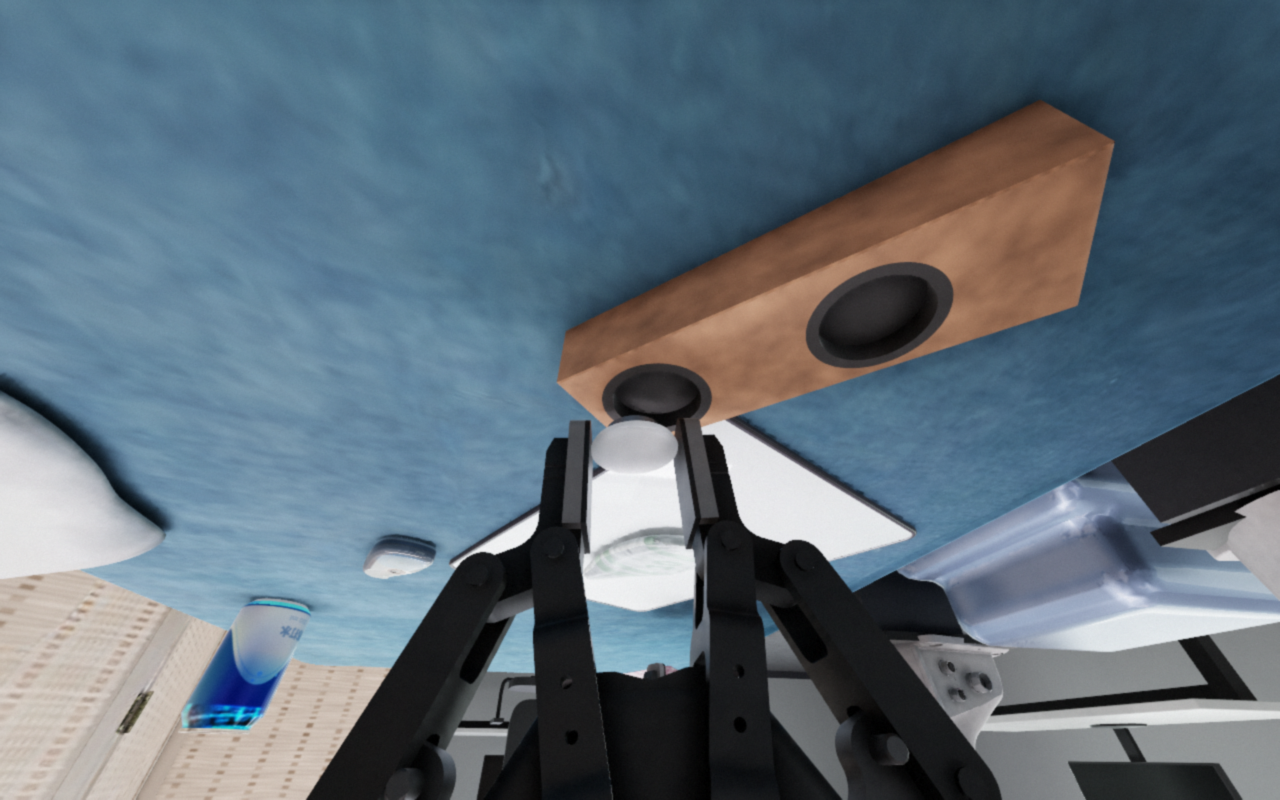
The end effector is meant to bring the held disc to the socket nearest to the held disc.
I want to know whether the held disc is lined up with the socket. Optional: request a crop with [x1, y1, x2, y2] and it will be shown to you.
[520, 320, 780, 580]
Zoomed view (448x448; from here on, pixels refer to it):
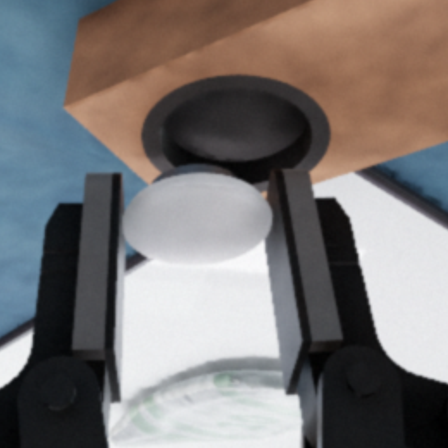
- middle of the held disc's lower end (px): [195, 192]
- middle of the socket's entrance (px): [235, 140]
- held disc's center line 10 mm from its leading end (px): [198, 234]
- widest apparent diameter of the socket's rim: 152 px
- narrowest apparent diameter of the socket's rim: 97 px
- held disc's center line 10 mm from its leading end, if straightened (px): [194, 234]
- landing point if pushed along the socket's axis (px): [196, 139]
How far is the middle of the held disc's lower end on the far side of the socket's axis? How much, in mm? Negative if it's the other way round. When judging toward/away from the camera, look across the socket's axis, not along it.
-0.4
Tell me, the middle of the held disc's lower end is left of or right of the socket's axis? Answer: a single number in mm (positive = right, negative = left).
-8.3
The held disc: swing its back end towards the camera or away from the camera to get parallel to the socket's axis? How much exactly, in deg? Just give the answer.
1° towards
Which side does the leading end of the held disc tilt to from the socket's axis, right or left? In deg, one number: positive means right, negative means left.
-4
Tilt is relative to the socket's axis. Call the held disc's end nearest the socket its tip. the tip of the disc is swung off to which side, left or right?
left
